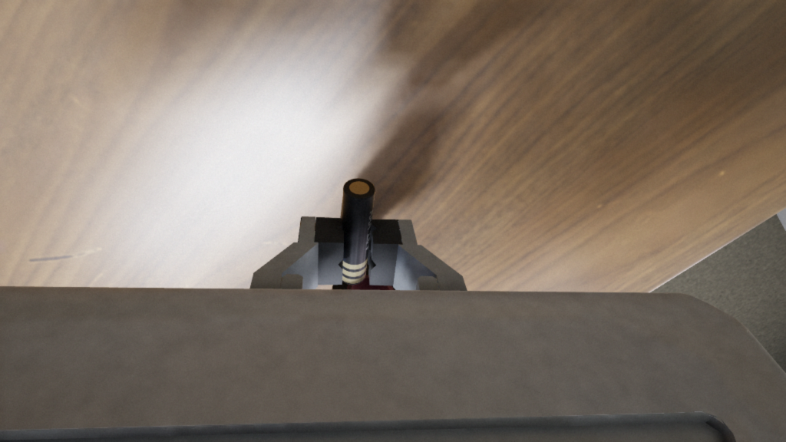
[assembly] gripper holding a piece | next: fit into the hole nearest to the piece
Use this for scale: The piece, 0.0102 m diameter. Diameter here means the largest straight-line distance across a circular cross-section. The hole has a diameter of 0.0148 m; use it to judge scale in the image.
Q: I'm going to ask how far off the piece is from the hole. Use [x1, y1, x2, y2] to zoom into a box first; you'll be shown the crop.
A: [270, 170, 440, 340]
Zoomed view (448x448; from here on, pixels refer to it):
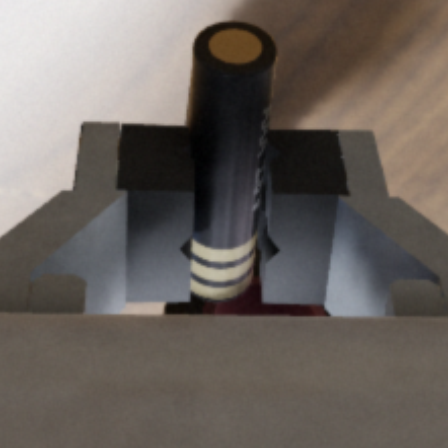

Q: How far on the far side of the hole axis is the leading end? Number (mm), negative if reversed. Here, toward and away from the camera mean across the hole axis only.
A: 3.4

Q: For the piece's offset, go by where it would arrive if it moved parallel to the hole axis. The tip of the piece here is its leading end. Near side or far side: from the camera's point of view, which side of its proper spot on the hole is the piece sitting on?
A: Far side

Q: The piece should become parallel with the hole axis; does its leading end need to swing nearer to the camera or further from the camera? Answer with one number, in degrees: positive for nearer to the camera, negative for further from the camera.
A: 10

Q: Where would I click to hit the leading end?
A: (216, 280)

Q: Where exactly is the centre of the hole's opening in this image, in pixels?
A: (265, 318)

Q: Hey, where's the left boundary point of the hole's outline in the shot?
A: (214, 310)

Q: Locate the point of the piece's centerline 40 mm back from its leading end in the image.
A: (233, 74)

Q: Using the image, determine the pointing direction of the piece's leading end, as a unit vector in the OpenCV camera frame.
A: [-0.11, 0.71, 0.69]

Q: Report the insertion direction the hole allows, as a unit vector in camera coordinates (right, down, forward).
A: [-0.16, 0.82, 0.55]

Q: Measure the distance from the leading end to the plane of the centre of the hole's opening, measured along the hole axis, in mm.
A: 2.8 mm

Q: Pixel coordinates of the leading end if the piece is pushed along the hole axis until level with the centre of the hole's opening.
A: (214, 294)

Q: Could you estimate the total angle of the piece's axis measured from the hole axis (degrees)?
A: 10°
